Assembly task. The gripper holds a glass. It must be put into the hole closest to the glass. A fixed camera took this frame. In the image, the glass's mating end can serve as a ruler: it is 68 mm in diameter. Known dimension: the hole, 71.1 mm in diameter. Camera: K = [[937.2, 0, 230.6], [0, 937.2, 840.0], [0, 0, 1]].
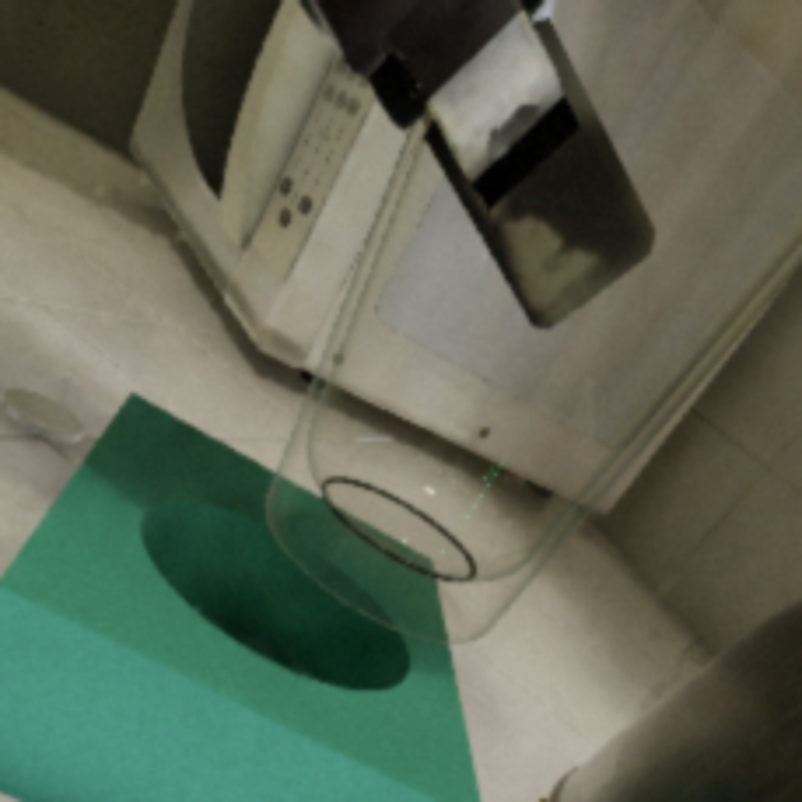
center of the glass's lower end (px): [373, 572]
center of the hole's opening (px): [281, 590]
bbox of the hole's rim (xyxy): [140, 501, 409, 691]
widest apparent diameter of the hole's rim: 308 px
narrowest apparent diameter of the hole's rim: 117 px
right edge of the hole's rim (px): [408, 671]
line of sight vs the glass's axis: 72°
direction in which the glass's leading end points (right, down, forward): [-0.43, 0.69, 0.59]
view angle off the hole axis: 68°
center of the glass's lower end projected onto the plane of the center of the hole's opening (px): [356, 598]
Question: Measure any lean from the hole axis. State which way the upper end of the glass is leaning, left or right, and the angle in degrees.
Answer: Left, 2 degrees
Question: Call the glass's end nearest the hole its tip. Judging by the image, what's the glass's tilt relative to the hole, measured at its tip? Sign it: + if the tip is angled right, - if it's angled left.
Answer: 2°
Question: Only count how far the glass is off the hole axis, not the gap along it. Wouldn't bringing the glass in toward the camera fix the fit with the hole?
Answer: Yes
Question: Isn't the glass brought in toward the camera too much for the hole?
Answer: No
